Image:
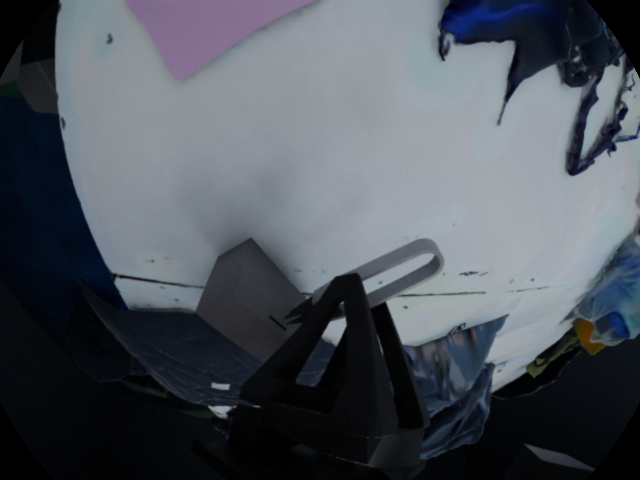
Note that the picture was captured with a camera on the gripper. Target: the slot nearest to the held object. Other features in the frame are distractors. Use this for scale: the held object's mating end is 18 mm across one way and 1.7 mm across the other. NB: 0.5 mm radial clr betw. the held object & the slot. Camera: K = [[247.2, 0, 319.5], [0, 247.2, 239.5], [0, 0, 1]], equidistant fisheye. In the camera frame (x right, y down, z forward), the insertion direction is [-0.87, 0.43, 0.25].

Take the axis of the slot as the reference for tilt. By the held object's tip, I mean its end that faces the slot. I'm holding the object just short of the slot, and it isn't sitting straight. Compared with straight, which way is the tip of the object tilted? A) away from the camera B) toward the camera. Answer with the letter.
A
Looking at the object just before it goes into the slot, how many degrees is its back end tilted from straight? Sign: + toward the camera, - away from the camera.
+8.6°
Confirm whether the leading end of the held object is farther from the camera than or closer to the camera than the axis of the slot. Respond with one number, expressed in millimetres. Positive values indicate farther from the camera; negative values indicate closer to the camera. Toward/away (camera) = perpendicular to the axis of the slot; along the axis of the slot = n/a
0
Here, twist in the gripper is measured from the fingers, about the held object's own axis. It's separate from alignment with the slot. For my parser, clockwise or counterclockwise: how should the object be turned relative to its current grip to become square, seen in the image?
counterclockwise
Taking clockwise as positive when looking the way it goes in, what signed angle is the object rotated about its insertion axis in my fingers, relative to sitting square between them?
19.5°
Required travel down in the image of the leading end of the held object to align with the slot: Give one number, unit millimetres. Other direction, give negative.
0
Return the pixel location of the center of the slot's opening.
(277, 323)
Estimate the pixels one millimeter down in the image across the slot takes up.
1.5
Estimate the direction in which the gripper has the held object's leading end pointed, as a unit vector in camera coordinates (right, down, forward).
[-0.81, 0.45, 0.38]
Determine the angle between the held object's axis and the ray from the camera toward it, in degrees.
51.7 degrees
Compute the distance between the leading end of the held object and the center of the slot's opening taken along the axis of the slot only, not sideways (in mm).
5 mm
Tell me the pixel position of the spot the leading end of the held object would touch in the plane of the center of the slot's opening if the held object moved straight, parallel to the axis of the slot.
(278, 324)
